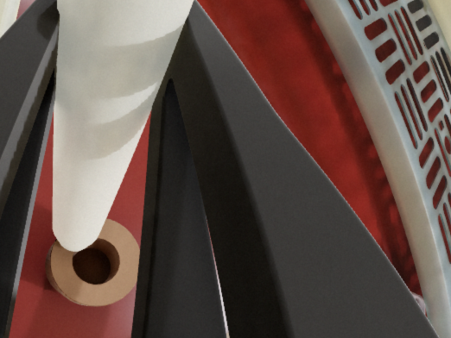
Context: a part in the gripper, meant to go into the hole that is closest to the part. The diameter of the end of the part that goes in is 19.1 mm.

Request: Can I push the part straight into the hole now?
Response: Not yet. Swing the part's back end 6° down in the image, pivoting on its leading end. Move the part 9 mm right and 11 mm down in the image. Then guide it straight in.
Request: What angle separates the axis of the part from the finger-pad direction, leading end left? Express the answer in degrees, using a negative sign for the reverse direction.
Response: -1
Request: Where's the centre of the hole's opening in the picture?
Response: [96, 261]
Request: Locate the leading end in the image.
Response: [74, 234]
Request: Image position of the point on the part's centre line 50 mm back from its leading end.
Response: [83, 194]
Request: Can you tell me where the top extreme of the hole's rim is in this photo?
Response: [96, 237]
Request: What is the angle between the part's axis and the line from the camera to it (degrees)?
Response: 15°
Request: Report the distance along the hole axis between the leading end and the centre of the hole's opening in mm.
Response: Unclear when looking along the axis: about 0 to 5 mm. A look from the side would help.
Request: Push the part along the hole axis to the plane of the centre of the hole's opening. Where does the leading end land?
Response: [74, 235]
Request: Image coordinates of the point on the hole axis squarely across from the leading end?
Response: [96, 260]
